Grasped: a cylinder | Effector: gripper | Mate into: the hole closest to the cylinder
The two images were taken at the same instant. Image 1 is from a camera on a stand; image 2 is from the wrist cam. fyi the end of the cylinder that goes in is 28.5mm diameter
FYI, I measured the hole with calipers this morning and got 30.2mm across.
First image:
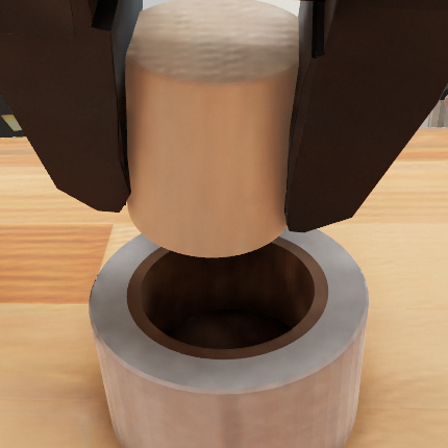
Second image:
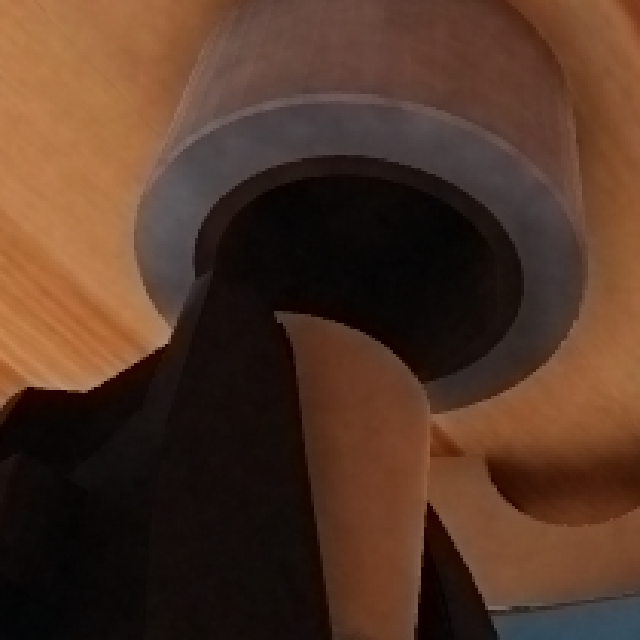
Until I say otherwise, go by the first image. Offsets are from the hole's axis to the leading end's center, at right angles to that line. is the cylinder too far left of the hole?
yes
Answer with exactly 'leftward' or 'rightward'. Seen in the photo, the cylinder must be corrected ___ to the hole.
rightward
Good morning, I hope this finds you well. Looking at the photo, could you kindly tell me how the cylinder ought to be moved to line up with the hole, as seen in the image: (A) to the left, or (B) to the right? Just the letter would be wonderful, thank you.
B
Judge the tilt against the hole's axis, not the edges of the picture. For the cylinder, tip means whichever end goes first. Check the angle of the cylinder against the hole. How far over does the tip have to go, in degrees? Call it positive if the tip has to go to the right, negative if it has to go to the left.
+4°
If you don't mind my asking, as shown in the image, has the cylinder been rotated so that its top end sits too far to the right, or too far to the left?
Its top end sits 4° too far to the right.
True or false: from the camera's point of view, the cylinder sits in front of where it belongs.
False
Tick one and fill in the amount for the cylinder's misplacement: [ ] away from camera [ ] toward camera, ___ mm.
Away from camera, 8.4 mm
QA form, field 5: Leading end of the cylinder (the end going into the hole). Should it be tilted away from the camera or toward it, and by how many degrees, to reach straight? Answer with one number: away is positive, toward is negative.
-4°
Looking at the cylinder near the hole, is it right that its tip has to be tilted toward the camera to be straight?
Yes
